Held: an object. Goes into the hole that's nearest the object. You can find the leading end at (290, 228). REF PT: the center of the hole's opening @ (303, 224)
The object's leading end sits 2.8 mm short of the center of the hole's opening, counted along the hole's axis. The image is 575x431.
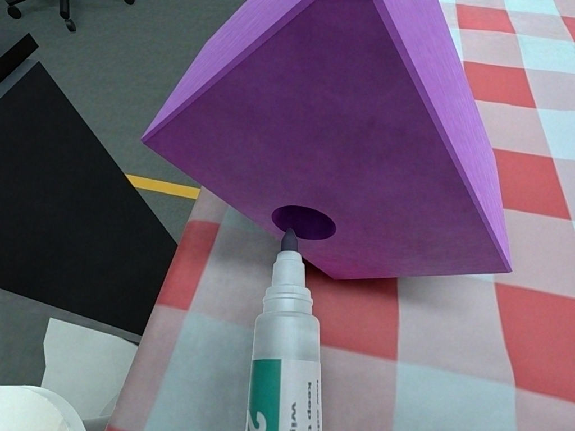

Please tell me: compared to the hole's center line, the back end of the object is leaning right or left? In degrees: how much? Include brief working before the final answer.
Leading end at (290, 228)
30 mm back along its center line: (286, 334)
If it were straight, that would be at (262, 331)
The difference has a component of 24.3 px right
At about 4.0 px/mm, that's 24.3 / 4.0 = 6.1 mm
Its back end leans asin(6.1 / 30) = 12° that way, so its leading end points left
Final answer: 12° right

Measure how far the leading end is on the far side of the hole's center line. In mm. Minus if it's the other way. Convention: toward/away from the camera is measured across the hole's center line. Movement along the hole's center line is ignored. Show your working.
Leading end at (290, 228), hole at (303, 224)
Gap along the axis ≈ 2.8 mm
Pushed straight in, it lands at (292, 221)
Its miss has a component of 0.3 px closer to the camera
Scale that way ≈ 1.55 px/mm
Offset = 0.3 / 1.55 = 0.2 mm
Final answer: -0.2
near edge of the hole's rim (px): (308, 207)
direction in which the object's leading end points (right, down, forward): [0.03, -0.86, 0.51]
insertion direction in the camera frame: [0.24, -0.84, 0.49]
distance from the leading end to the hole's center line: 3.5 mm
